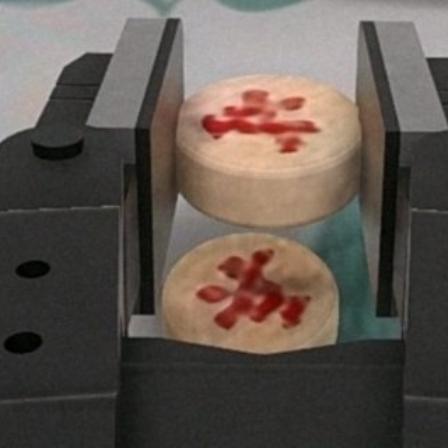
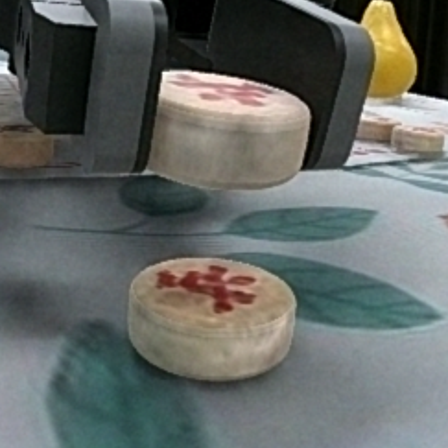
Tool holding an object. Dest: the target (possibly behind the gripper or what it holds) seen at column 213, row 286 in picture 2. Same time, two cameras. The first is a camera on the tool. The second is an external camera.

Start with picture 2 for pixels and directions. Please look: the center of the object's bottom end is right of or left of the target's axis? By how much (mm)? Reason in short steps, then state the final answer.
Bottom at (210,158), target at (213,286)
Gap along the axis ≈ 20.0 mm
Pushed straight on, it lands at (199,288)
Its miss has a component of 13.9 px left
Scale that way ≈ 6.81 px/mm
Offset = 13.9 / 6.81 = 2.0 mm
So: 2.0 mm left
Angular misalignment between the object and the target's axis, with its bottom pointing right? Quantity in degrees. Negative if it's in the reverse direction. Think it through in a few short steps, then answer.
Bottom at (210,158)
10 mm back along its center line: (221,87)
If it were straight, that would be at (217,86)
The difference has a component of 4.4 px right
At about 7.44 px/mm, that's 4.4 / 7.44 = 0.6 mm
Its top leans asin(0.6 / 10) = 3° that way, so its bottom points left
So: -3
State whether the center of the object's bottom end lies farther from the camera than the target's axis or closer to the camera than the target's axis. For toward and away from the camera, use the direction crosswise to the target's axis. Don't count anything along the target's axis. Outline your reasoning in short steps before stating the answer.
Picture 2: bottom at (210,158), target at (213,286)
Picture 1: bottom at (268,179), target at (250,289)
Let g be the gap along the axis, d the offset away from picture 2's camera, and s the offset to the right in picture 2
s ≈ -2.0 mm
In picture 2 it looks 17.5 mm out along the axis: 0.9 g + 0.43 d + 0.01 s = 17.5
In picture 1 it looks 14.1 mm out along the axis: 0.7 g - 0.64 d + 0.32 s = 14.1
Solving: g = 20.0 mm, d = -1.1 mm
So: closer
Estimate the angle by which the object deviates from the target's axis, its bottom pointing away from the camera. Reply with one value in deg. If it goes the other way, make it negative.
7
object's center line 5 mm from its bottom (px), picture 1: (269,146)
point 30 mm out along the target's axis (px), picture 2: (232,86)
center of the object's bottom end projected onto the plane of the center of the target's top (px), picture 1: (267,289)
